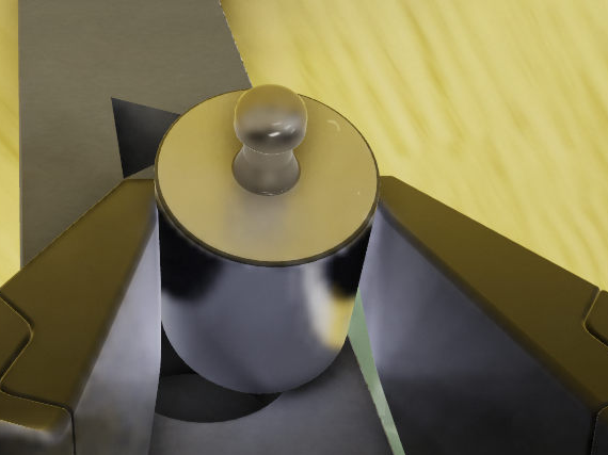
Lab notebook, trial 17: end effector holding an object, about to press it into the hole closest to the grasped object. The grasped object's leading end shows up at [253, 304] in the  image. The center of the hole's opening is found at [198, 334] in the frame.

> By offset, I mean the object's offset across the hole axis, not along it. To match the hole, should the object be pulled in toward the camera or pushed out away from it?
Pulled in
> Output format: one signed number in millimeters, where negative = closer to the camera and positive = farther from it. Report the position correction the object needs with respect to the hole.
-3.4
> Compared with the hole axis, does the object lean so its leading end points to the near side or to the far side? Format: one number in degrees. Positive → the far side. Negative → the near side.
13
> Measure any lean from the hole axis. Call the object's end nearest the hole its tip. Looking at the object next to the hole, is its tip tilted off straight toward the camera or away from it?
Its tip is tilted off away from the camera.
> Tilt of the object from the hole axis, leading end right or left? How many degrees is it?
0°
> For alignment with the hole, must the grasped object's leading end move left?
Yes
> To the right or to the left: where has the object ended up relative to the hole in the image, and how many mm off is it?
To the right, 6.4 mm
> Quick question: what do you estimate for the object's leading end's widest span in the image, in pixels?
190 px
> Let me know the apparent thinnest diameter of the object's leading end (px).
166 px
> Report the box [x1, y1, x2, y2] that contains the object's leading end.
[159, 226, 348, 394]
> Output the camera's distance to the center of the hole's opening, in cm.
12.0 cm
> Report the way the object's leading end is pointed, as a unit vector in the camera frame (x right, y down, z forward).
[0.04, 0.71, 0.70]
